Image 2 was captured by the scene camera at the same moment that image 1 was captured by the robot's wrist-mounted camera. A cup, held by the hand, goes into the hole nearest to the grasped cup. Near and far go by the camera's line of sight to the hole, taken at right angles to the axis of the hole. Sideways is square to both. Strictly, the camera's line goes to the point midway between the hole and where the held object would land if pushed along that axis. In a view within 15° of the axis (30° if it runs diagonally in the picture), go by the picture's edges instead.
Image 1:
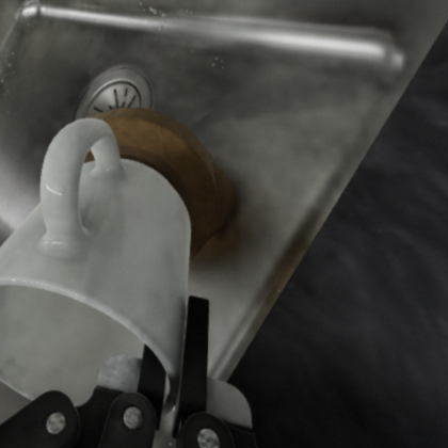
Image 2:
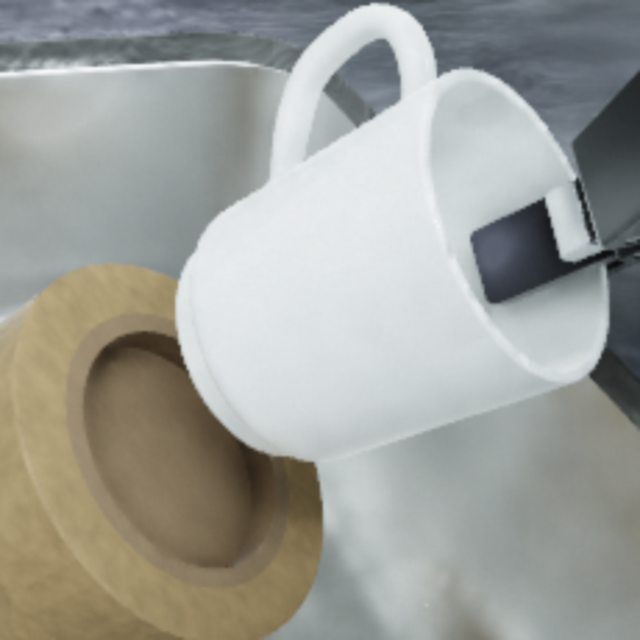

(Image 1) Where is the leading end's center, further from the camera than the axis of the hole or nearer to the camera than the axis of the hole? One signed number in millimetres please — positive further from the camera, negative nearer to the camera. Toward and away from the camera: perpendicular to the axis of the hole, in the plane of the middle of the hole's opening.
-18.4
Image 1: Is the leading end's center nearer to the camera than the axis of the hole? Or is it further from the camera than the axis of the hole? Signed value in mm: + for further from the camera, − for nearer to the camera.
-18.4
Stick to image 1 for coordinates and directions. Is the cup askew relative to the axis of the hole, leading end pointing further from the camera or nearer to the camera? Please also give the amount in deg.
6 degrees nearer
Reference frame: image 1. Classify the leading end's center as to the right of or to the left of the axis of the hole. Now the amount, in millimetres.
0.6 mm right
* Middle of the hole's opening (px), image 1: (123, 207)
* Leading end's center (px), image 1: (123, 209)
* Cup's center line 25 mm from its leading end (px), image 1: (111, 238)
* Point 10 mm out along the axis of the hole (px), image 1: (120, 214)
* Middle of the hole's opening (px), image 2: (185, 447)
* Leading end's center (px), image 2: (258, 348)
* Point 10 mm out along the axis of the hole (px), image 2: (208, 434)
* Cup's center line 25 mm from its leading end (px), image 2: (323, 317)
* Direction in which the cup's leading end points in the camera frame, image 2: [-0.72, 0.24, 0.65]
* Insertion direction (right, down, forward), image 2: [-0.71, 0.34, 0.62]
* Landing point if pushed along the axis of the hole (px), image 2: (182, 394)
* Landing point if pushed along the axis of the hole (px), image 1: (134, 185)
